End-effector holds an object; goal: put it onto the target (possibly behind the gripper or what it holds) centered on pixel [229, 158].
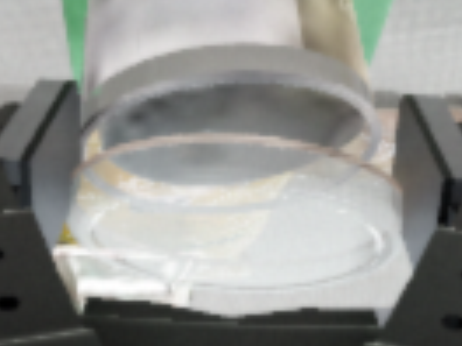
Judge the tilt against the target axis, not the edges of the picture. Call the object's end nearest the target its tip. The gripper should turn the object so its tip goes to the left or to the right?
So the tip goes to the left.
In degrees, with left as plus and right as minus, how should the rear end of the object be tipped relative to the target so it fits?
-8°
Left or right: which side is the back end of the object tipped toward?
Left
